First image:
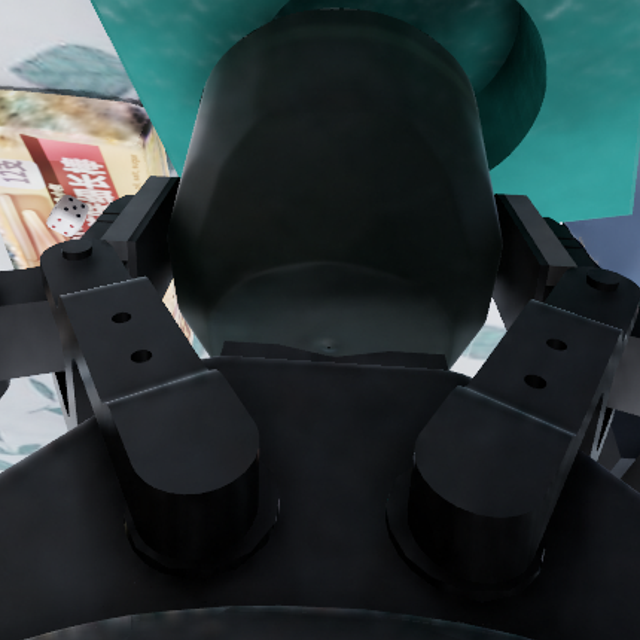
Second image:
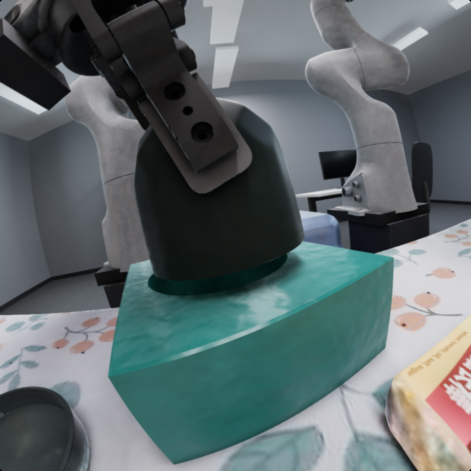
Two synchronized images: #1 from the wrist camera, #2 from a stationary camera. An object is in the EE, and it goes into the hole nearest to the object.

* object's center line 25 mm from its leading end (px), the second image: [215, 200]
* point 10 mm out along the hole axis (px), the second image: [213, 248]
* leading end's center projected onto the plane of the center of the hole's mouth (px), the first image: [337, 113]
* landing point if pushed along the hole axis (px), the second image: [231, 269]
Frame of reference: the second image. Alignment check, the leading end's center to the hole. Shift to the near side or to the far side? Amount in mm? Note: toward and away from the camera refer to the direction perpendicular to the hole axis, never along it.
far side, 15.4 mm
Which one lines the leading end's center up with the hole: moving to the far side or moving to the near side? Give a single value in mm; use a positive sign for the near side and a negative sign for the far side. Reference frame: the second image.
-15.4
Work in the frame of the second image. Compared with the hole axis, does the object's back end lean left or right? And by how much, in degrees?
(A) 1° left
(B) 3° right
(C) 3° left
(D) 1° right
C
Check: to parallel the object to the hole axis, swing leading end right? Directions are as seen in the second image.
no
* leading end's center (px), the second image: [227, 249]
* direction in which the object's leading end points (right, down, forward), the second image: [0.23, 0.96, 0.16]
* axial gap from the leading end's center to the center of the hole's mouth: 11.1 mm
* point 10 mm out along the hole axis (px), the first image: [396, 118]
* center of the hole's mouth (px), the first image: [394, 96]
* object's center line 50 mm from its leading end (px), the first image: [332, 275]
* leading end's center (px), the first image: [336, 138]
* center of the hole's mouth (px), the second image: [216, 264]
